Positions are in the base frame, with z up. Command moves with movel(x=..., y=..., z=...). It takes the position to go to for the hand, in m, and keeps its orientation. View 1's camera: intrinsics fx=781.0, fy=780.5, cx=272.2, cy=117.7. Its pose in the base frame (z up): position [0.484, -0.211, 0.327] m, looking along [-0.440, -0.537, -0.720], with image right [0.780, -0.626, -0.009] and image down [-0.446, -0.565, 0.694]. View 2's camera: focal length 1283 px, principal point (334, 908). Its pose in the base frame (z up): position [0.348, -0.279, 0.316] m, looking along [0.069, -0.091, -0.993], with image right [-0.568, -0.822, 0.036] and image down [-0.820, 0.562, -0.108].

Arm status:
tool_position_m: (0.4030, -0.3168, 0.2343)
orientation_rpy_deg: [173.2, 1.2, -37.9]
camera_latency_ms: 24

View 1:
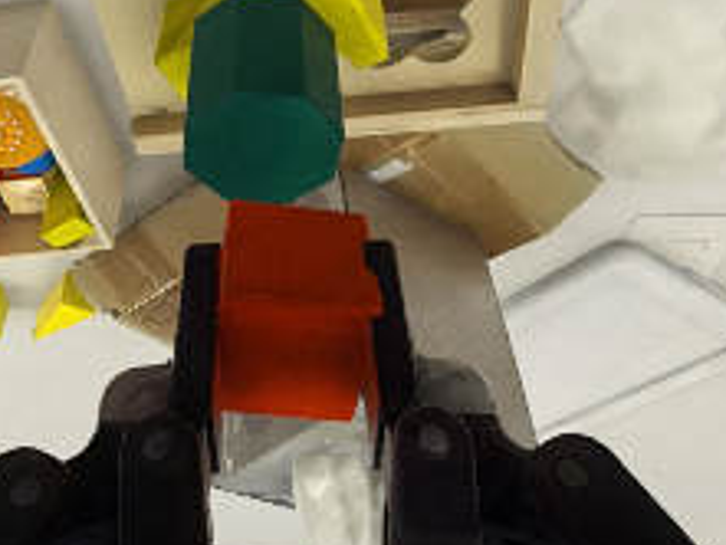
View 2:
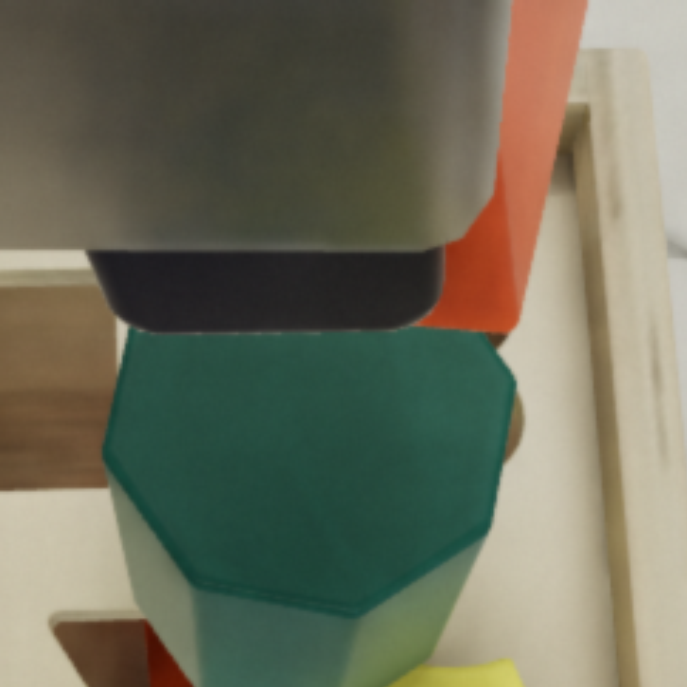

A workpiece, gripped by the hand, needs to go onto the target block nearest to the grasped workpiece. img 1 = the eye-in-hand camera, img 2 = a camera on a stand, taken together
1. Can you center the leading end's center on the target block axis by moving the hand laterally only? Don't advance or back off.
movel(x=0.3998, y=-0.3112, z=0.2343)
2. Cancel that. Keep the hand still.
movel(x=0.4030, y=-0.3168, z=0.2343)
